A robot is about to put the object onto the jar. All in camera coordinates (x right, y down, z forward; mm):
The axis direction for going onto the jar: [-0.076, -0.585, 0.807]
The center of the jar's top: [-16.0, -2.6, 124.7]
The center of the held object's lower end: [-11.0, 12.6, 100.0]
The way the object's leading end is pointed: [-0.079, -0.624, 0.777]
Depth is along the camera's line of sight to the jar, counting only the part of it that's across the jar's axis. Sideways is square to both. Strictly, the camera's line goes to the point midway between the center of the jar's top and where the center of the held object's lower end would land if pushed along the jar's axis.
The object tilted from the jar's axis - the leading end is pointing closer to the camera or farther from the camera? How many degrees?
2.8° closer
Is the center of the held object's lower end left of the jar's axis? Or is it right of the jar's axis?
Right
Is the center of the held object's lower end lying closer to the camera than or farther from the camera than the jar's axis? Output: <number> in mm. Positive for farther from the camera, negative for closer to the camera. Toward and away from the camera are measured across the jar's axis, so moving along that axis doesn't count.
-2.5
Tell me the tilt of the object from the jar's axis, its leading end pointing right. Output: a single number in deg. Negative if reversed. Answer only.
-0.5
